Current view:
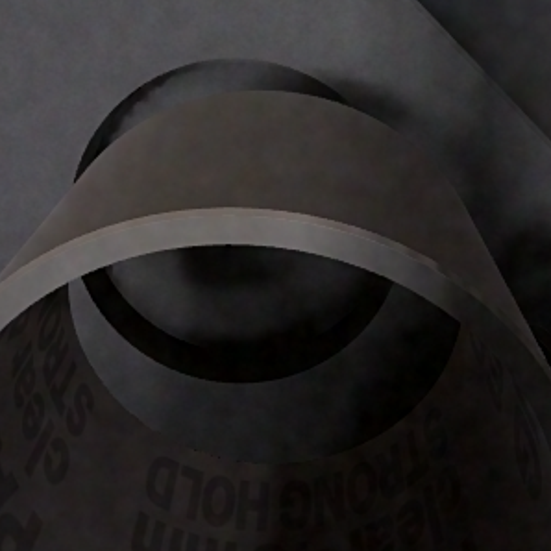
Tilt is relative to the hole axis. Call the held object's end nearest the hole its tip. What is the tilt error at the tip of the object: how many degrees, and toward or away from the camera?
7° toward the camera
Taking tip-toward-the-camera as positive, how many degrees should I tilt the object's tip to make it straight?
-7 degrees
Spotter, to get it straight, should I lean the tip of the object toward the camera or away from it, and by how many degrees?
Away from the camera, 7°
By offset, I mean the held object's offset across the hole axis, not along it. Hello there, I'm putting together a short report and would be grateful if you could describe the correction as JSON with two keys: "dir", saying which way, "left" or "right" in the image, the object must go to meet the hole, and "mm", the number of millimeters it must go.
{"dir": "left", "mm": 9.5}
